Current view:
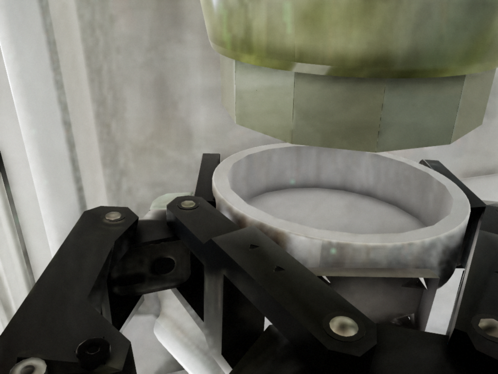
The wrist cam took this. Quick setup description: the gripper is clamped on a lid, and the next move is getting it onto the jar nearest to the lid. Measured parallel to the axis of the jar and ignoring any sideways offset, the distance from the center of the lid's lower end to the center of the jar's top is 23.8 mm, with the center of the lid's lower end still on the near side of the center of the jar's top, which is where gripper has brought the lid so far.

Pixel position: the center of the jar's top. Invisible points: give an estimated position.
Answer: (345, 103)
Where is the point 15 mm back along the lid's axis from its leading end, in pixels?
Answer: (330, 224)
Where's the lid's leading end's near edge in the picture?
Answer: (330, 239)
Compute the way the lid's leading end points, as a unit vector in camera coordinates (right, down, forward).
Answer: [0.05, -0.92, -0.39]
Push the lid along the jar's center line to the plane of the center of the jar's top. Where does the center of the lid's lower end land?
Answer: (344, 103)
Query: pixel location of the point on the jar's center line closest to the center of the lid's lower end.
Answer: (336, 179)
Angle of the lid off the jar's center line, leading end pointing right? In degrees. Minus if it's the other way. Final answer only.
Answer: 1
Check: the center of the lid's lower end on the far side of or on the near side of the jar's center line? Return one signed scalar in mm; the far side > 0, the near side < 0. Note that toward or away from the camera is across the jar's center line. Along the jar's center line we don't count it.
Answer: 0
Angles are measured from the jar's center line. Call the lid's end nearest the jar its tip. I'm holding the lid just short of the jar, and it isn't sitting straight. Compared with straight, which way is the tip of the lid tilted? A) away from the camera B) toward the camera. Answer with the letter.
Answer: A
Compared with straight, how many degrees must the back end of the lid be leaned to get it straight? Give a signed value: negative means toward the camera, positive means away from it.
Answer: +6°
